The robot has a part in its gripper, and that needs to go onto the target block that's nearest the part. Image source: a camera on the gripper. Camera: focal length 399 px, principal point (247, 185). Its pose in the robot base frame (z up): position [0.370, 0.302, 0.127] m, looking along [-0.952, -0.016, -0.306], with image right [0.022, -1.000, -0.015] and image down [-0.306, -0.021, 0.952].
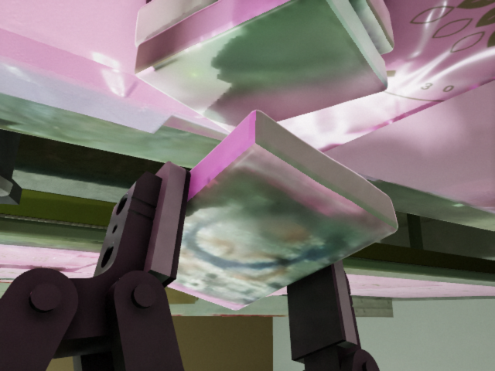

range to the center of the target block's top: 14.8 cm
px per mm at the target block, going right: 2.8
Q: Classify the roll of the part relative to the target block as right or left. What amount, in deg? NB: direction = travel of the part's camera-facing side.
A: 17.4° left
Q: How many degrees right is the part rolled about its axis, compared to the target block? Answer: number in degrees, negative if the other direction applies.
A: -17.4
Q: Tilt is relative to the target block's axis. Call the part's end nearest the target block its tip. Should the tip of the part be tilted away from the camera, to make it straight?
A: No
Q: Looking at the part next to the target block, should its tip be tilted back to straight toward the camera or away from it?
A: Its tip should be tilted back toward the camera.
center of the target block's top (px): (263, 84)
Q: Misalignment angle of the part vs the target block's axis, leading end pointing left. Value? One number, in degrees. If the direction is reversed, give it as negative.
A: -1.2
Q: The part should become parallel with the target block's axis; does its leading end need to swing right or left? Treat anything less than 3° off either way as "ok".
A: ok
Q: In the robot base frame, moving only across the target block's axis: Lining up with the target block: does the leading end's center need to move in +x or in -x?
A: +x
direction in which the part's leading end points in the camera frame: [0.04, -0.76, 0.64]
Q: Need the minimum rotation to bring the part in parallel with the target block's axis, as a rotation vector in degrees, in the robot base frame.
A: [2, -22, 0]
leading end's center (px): (244, 216)
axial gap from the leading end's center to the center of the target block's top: 46.9 mm
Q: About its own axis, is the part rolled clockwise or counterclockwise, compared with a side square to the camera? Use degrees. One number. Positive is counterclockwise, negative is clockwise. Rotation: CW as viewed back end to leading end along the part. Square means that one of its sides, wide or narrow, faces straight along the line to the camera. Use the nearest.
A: -35.9
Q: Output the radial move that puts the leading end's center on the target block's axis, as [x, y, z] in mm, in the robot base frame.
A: [8.9, -5.7, 0.0]
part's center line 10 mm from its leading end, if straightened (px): (244, 245)
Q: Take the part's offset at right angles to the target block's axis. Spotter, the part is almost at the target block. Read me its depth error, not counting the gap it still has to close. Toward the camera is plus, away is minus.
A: -8.7 mm
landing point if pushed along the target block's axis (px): (246, 96)
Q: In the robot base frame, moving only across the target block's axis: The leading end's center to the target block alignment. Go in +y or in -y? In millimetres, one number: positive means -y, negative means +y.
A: 5.7
